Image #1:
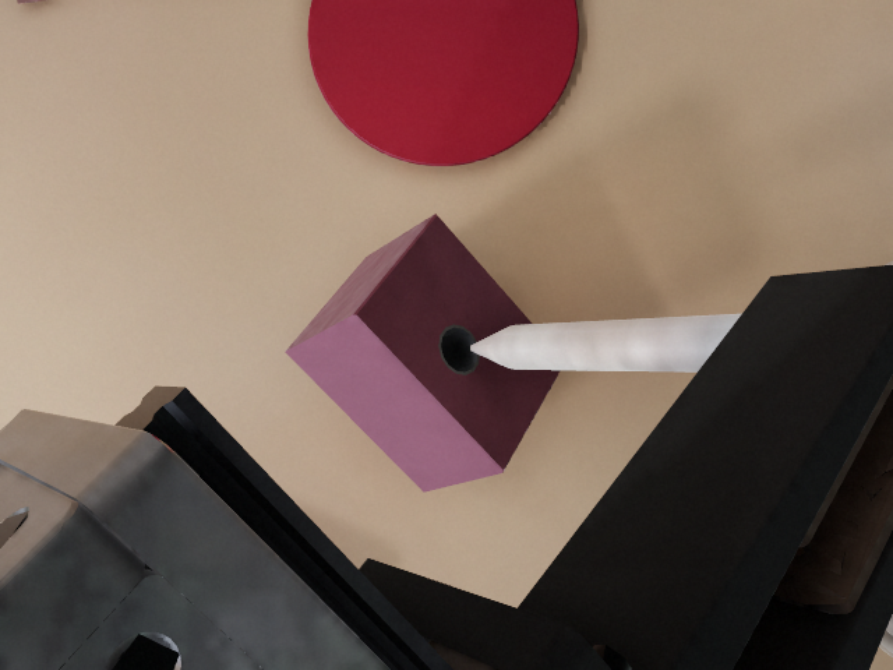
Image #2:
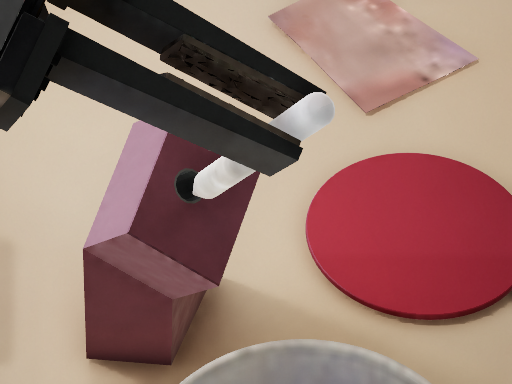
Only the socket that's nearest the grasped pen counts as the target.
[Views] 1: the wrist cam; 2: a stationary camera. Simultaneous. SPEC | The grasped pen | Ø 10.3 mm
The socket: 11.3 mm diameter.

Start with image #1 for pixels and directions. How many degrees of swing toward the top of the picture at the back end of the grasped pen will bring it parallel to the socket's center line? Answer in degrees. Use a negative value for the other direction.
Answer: 12

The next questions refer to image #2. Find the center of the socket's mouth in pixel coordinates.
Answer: (189, 185)

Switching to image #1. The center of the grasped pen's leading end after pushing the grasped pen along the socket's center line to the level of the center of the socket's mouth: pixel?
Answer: (469, 349)

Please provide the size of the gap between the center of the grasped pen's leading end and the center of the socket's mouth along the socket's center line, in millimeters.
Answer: 0.9 mm

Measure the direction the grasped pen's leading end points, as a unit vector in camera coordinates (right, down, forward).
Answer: [-0.56, 0.02, 0.83]

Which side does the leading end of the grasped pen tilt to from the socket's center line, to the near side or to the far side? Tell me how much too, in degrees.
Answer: Far side, 9°

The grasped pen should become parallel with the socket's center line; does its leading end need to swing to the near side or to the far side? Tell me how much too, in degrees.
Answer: Near side, 9°

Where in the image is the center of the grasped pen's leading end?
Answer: (471, 348)

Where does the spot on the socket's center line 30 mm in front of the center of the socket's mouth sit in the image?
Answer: (543, 314)

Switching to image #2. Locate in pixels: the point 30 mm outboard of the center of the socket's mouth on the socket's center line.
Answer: (234, 168)

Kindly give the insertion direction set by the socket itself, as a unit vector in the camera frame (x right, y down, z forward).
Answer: [-0.54, 0.19, 0.82]

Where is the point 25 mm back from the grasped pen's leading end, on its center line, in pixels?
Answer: (214, 179)

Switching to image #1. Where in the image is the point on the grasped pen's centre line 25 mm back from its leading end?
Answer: (536, 346)

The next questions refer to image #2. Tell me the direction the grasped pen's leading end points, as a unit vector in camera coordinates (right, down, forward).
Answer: [-0.30, 0.19, 0.93]

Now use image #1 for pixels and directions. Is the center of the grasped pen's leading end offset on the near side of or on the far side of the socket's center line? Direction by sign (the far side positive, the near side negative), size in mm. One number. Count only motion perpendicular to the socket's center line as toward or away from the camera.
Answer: 3.0

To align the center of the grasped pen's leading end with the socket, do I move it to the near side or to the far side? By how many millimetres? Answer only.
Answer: Near side, 3.0 mm

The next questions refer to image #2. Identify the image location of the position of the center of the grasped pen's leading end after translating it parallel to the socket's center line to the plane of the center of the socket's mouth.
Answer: (193, 193)

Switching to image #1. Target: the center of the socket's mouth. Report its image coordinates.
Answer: (459, 349)

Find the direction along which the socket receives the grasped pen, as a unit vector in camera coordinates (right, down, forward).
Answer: [-0.61, 0.27, 0.75]

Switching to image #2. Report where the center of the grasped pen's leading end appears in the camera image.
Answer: (194, 193)
